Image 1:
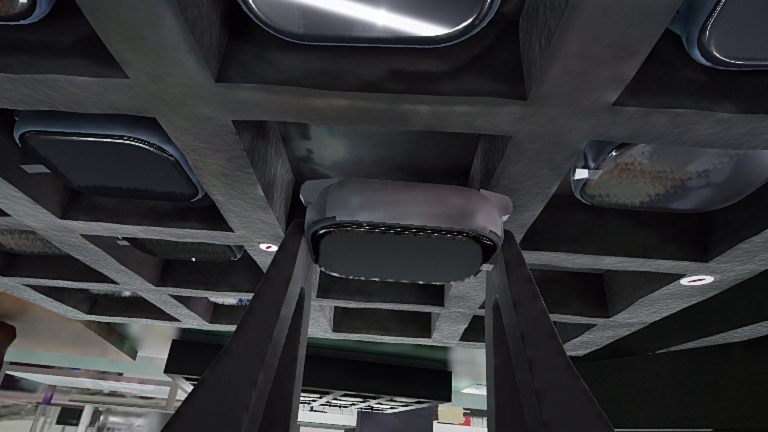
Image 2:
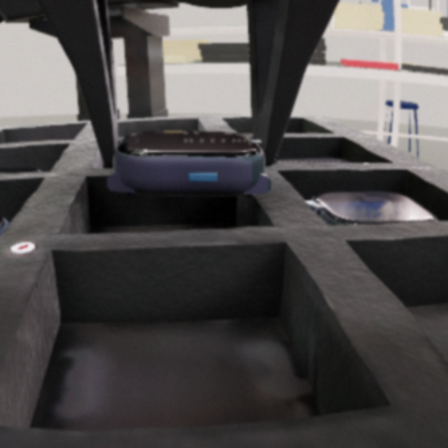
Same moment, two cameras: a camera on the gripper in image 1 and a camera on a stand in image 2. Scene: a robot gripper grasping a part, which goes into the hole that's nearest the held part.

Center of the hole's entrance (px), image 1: x=372, y=196
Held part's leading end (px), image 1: x=402, y=208
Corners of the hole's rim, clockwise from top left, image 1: x=228, y=116, x=513, y=134, x=465, y=247, x=283, y=235
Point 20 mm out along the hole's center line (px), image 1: x=365, y=268
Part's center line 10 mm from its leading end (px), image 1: x=400, y=244
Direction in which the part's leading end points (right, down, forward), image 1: [0.05, -0.90, 0.44]
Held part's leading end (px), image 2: x=188, y=184
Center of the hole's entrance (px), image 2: x=164, y=197
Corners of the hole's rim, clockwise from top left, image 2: x=85, y=175, x=238, y=171, x=277, y=229, x=56, y=235
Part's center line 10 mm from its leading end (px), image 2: x=188, y=153
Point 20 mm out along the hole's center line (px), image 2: x=161, y=134
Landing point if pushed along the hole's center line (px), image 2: x=188, y=195
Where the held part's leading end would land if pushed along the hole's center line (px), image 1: x=402, y=195
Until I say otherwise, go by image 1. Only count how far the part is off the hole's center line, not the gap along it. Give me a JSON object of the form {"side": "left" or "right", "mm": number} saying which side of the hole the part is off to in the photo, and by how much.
{"side": "right", "mm": 8}
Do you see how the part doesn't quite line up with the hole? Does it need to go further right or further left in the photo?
It needs to go further left.
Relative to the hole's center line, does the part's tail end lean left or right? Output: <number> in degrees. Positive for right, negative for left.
1
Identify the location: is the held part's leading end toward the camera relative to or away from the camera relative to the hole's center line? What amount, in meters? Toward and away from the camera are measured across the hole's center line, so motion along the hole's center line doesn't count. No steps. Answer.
Toward, 0.001 m
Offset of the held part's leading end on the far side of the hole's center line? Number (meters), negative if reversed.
-0.001
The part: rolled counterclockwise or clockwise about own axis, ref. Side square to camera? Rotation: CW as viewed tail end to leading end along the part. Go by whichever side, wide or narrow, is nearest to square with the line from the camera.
Clockwise
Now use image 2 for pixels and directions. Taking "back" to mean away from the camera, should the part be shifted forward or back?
forward
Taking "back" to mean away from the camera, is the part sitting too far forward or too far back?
too far back
